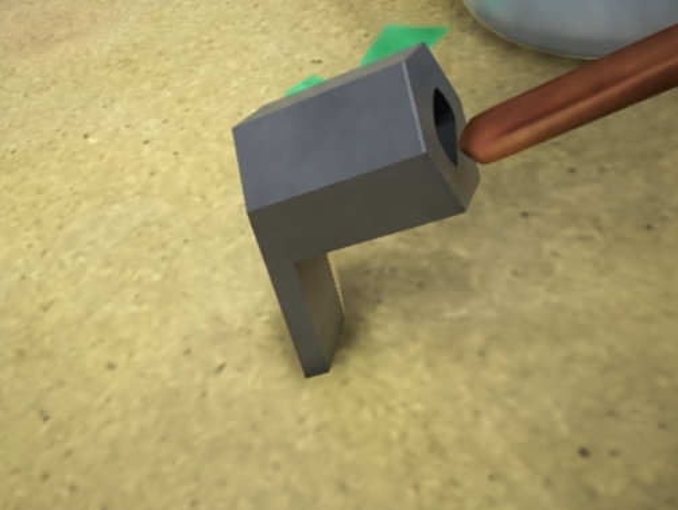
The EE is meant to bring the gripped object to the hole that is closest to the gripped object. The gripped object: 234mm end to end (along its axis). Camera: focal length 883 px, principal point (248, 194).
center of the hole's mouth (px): (445, 124)
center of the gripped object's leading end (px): (461, 148)
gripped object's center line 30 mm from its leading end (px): (610, 82)
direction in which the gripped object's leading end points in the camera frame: [-0.78, 0.37, 0.50]
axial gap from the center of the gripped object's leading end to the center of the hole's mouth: 3 mm
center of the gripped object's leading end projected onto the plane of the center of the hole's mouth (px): (448, 152)
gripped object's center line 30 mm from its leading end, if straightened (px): (616, 97)
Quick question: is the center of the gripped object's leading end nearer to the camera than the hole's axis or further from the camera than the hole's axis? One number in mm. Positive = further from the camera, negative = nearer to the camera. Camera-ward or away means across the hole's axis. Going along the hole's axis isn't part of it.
-4
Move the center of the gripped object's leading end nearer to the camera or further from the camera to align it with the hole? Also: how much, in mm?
further, 4 mm
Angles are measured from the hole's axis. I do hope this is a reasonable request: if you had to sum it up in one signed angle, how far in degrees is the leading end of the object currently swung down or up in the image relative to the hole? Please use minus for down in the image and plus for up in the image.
-5°
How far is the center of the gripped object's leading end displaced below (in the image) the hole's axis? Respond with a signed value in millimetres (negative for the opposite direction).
6
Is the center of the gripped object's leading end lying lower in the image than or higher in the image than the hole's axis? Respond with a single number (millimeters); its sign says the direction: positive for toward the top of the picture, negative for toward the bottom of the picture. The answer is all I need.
-6
